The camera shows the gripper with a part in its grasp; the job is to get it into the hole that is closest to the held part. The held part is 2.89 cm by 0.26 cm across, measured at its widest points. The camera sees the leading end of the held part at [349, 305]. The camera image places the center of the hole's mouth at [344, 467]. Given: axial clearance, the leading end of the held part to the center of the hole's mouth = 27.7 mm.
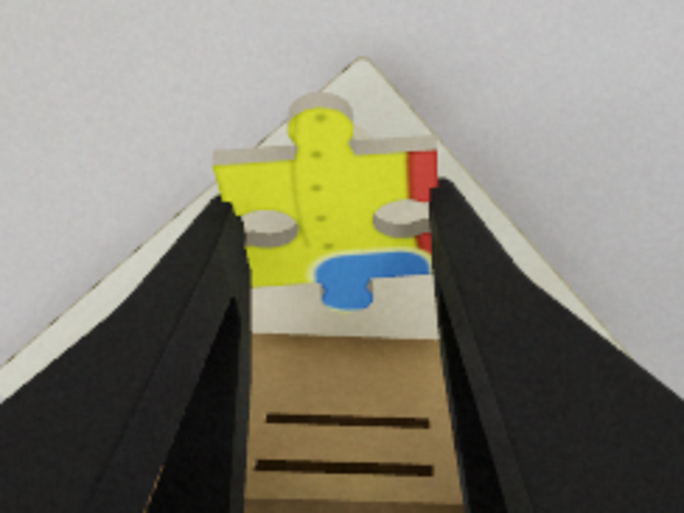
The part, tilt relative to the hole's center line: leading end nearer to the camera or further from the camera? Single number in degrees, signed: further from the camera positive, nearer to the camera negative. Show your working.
If it were straight, the part would be seen about 65° from end-on
It's seen about 32° from end-on
Its rear end leans 65 - 32 = 33° nearer to the camera, so its leading end points further from the camera
Answer: 33
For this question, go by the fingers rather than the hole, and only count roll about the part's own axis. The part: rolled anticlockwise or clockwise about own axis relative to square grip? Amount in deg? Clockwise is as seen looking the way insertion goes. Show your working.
Across its leading end, its midline runs from [329, 307] to [368, 304]
Square in the fingers, that would run from [329, 307] to [368, 304]
So it's rolled about 0°
Answer: 0 degrees
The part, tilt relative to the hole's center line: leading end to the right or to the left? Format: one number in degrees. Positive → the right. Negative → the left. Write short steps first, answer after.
Leading end at [349, 305]
30 mm back along its center line: [331, 189]
If it were straight, that would be at [356, 124]
The difference has a component of 21.5 px to the left
At about 6.99 px/mm, that's 21.5 / 6.99 = 3.1 mm
Its rear end leans asin(3.1 / 30) = 6° that way, so its leading end points to the right
Answer: 6
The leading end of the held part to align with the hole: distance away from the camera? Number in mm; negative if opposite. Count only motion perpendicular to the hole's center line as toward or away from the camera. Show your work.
Leading end at [349, 305], hole at [344, 467]
Gap along the axis ≈ 27.7 mm
Pushed straight in, it lands at [343, 454]
Its miss has a component of 13.3 px further from the camera
Scale that way ≈ 3.48 px/mm
Offset = 13.3 / 3.48 = 3.8 mm
Answer: -3.8
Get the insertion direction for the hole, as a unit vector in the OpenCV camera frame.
[-0.06, 0.95, 0.30]
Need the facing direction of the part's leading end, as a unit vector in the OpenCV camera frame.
[0.02, 0.62, 0.78]
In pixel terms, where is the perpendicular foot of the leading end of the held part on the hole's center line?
[350, 316]
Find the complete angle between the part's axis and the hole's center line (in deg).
34 degrees
